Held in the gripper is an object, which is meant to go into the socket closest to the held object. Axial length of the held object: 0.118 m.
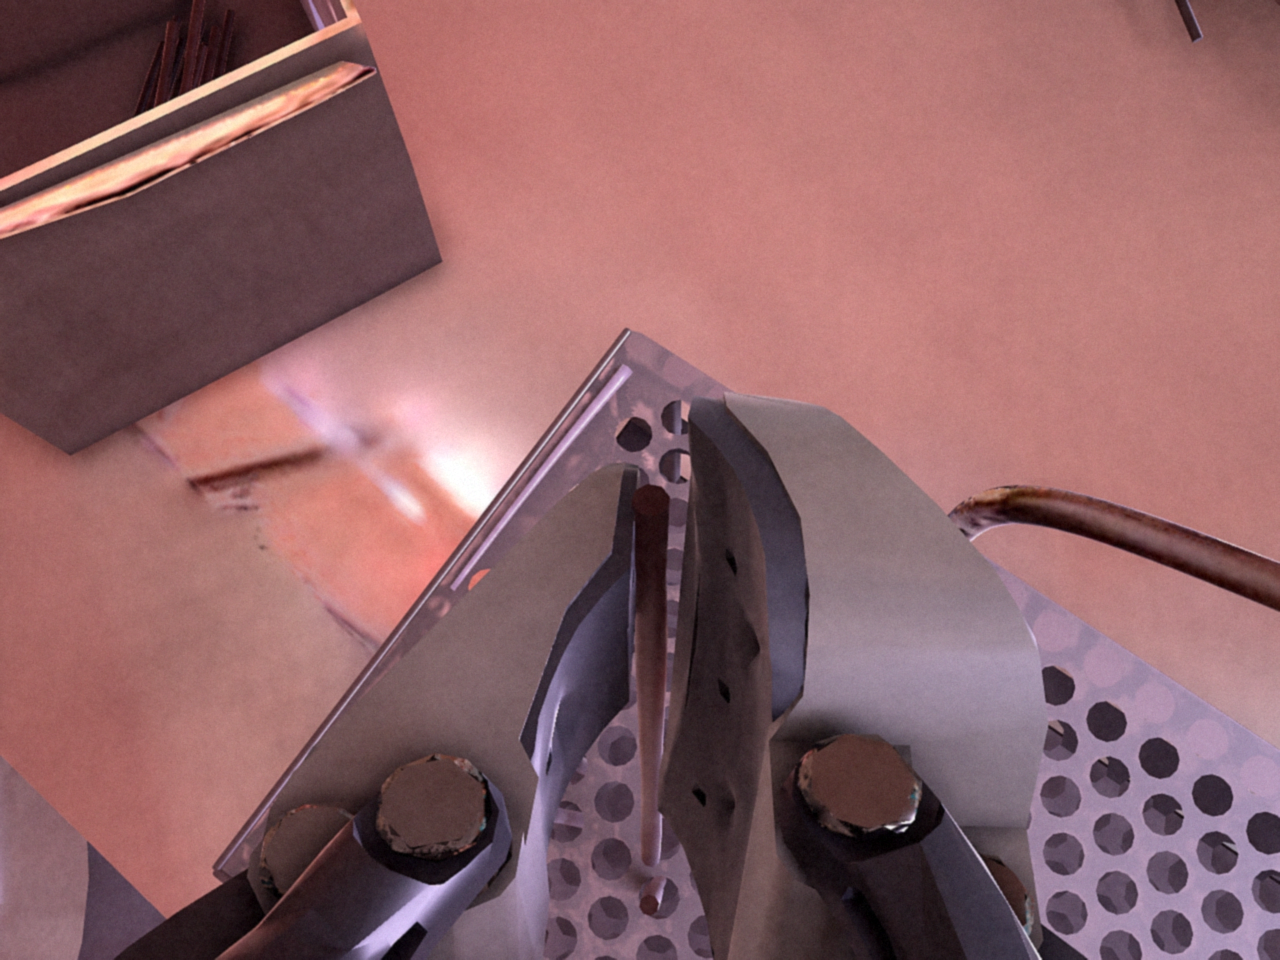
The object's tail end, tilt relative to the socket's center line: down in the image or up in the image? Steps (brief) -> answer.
Leading end at [650, 857]
50 mm back along its center line: [650, 757]
If it were straight, that would be at [643, 874]
The difference has a component of 117.1 px up in the image
At about 7.45 px/mm, that's 117.1 / 7.45 = 15.7 mm
Its tail end leans asin(15.7 / 50) = 18° that way, so its leading end points down in the image
=> Up
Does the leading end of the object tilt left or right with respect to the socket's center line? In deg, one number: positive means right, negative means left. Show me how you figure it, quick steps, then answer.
Leading end at [650, 857]
50 mm back along its center line: [650, 757]
If it were straight, that would be at [643, 874]
The difference has a component of 7.2 px right
At about 7.16 px/mm, that's 7.2 / 7.16 = 1.0 mm
Its tail end leans asin(1.0 / 50) = 1° that way, so its leading end points left
=> -1
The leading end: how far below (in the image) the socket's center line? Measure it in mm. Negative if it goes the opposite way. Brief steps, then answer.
Leading end at [650, 857], socket at [661, 839]
Gap along the axis ≈ 24.5 mm
Pushed straight in, it lands at [653, 852]
Its miss has a component of 12.7 px down in the image
Scale that way ≈ 5.28 px/mm
Offset = 12.7 / 5.28 = 2.4 mm
=> 2.4
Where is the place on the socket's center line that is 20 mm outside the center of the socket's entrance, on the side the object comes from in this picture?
[660, 842]
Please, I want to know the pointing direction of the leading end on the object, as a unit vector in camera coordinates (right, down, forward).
[0.01, 0.55, 0.83]
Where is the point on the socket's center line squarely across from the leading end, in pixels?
[660, 843]
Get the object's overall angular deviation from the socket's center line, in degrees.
18°
